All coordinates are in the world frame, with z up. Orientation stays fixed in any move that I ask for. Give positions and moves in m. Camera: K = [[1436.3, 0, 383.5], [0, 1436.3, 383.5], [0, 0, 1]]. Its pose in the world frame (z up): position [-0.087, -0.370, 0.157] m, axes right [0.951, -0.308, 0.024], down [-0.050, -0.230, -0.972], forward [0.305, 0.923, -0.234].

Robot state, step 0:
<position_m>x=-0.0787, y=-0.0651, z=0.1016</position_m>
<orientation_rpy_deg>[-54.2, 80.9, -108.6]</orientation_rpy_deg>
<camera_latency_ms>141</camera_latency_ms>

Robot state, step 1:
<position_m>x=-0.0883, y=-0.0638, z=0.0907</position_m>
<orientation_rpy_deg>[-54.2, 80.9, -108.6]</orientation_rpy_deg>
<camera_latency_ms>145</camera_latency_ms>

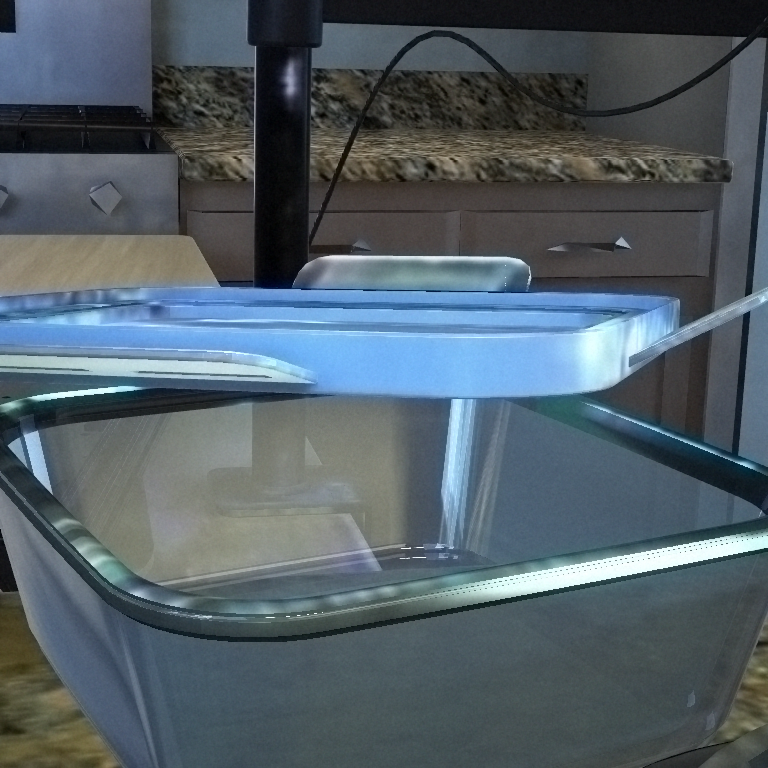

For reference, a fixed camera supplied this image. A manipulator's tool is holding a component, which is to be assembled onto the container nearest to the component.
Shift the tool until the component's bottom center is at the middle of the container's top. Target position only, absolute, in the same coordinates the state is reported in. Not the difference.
x=-0.0763, y=-0.0851, z=0.0714
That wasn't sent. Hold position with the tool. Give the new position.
x=-0.0883, y=-0.0638, z=0.0907
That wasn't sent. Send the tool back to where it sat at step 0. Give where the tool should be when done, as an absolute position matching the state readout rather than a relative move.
x=-0.0787, y=-0.0651, z=0.1016
